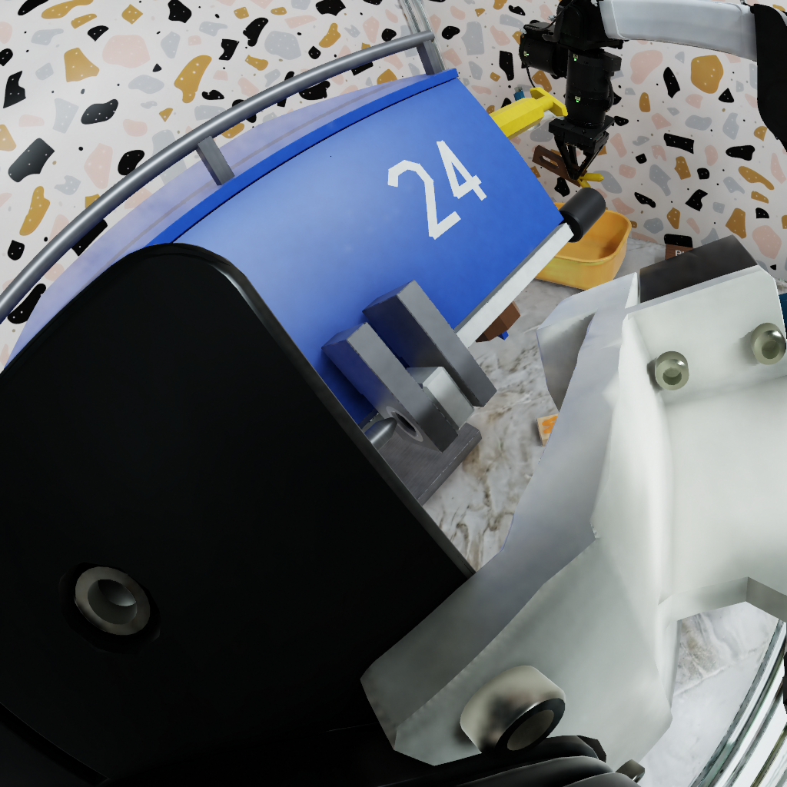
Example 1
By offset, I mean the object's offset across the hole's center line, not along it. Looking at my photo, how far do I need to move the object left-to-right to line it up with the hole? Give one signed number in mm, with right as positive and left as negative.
+3 mm

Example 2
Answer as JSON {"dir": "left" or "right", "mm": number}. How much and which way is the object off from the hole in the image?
{"dir": "left", "mm": 3}

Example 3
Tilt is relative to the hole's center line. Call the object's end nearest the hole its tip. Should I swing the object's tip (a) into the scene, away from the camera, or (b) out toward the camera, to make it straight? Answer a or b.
b
